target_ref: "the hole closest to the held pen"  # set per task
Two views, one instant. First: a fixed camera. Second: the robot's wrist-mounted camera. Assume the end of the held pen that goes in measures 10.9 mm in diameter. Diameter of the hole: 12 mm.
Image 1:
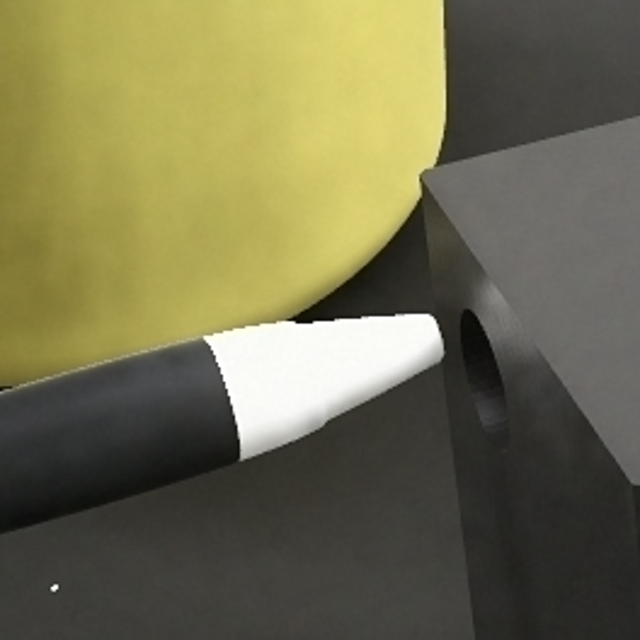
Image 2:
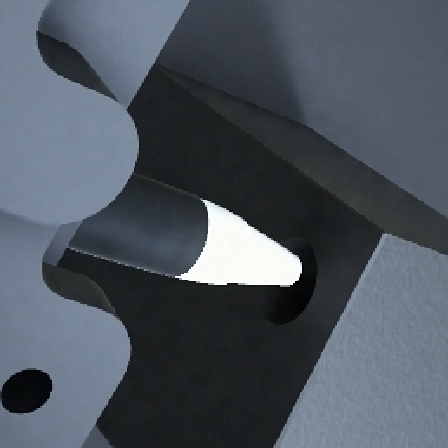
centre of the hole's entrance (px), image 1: (484, 380)
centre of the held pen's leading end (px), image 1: (436, 336)
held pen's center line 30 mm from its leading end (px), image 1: (78, 440)
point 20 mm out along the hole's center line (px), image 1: (247, 443)
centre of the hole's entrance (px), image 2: (286, 280)
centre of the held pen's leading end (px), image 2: (293, 270)
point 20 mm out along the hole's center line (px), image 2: (171, 243)
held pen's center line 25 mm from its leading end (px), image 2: (140, 222)
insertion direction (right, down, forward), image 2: [0.75, 0.32, 0.58]
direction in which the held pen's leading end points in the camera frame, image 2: [0.77, 0.32, 0.56]
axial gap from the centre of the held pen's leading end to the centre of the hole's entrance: 3 mm
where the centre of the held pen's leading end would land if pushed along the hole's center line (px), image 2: (308, 276)
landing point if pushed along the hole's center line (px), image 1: (470, 327)

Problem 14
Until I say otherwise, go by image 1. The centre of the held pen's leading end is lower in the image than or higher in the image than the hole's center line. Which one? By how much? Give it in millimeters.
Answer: higher, 4 mm

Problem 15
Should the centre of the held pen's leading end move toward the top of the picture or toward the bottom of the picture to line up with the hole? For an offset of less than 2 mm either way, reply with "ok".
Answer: down

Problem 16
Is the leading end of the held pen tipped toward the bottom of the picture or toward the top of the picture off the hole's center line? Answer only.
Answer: up

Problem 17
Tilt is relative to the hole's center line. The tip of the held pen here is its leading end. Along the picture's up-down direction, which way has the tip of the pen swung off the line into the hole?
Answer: Upward
